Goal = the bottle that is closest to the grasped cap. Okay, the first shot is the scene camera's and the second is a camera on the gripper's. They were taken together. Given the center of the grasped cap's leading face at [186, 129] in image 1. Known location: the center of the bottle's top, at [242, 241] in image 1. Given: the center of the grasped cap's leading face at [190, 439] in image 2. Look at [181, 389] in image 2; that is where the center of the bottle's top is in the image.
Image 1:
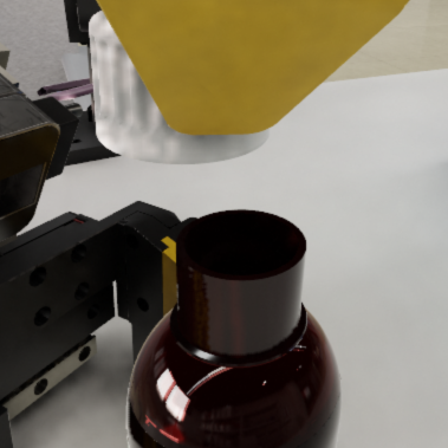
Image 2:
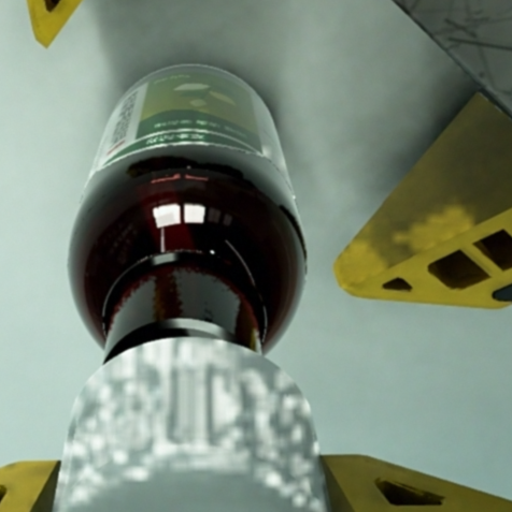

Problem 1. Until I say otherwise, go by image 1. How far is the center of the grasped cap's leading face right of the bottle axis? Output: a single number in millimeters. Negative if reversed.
-10.6

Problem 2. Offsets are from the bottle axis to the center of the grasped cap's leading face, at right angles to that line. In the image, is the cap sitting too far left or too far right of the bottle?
Left

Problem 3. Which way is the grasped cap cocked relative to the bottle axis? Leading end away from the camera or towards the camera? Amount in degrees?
Towards, 1°
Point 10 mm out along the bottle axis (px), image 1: [243, 197]
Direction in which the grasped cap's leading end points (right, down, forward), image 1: [-0.08, 0.90, 0.42]
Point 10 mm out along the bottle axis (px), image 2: [180, 432]
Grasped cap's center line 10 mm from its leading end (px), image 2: [190, 500]
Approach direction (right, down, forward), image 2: [0.06, -0.42, 0.91]
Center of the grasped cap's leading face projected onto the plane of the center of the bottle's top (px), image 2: [192, 332]
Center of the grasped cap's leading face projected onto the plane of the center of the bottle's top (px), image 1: [187, 241]

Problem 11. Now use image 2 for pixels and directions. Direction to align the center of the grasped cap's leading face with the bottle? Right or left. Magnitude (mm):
Left, 1.4 mm

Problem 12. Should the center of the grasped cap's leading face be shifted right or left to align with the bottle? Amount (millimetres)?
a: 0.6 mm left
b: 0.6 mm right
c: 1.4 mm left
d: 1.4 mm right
c
